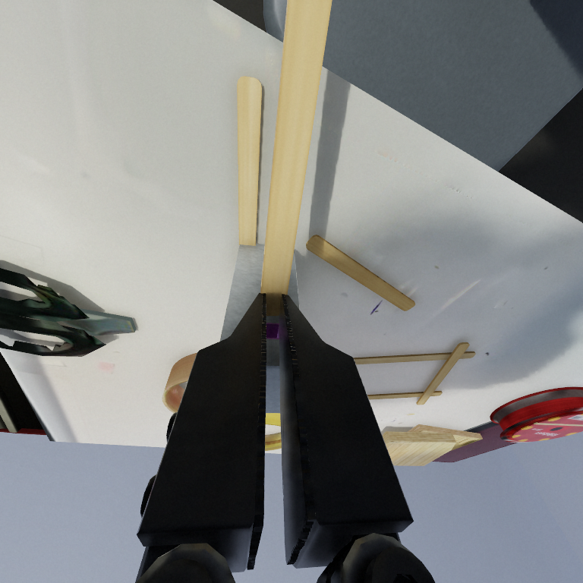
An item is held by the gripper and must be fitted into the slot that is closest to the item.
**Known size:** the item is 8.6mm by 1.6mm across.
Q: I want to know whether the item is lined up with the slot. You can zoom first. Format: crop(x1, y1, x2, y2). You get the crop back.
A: crop(200, 240, 350, 390)
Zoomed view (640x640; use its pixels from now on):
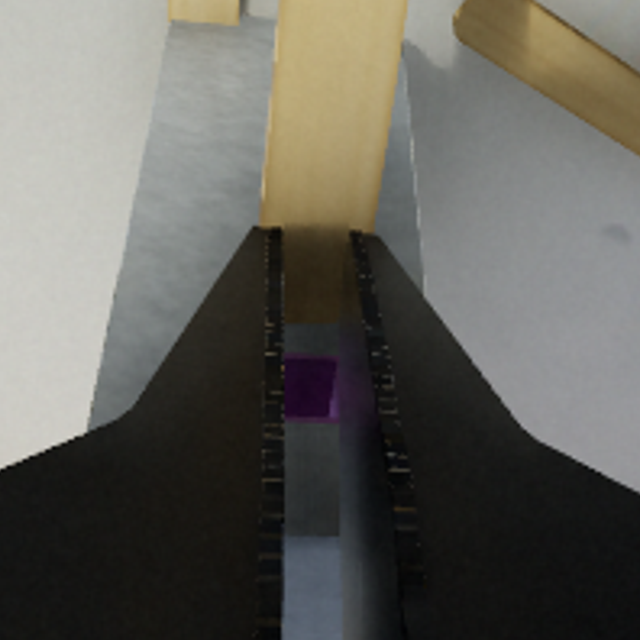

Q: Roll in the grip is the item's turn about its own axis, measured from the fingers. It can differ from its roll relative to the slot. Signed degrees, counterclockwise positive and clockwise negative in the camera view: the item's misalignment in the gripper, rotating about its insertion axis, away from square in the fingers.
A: 7°

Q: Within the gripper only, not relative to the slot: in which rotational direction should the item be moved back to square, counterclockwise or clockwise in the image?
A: Clockwise

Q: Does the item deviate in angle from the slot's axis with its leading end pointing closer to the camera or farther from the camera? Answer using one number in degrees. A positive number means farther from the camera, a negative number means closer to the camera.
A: -14

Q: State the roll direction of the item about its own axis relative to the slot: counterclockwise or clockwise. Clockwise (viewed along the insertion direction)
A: counterclockwise

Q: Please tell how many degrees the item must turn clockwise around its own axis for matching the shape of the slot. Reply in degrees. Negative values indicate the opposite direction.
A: 7

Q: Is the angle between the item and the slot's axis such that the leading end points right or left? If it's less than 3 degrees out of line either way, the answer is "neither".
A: neither

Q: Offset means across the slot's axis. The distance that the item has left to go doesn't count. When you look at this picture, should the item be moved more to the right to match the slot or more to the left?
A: left

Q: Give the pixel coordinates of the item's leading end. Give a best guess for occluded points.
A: [304, 318]

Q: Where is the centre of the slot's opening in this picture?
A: [260, 384]

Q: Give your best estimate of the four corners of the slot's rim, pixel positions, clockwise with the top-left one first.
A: [185, 352], [337, 360], [338, 418], [178, 411]

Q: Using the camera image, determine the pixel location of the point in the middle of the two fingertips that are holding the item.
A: [310, 235]

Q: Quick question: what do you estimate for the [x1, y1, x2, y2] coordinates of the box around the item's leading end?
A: [253, 312, 355, 324]

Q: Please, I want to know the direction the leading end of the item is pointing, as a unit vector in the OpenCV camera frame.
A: [-0.14, 0.87, 0.47]

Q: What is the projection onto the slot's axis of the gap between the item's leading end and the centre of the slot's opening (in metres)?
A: 0.0092

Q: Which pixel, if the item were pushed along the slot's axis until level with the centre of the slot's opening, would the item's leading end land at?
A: [296, 390]

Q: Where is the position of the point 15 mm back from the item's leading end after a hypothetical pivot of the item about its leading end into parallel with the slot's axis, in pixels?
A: [321, 175]
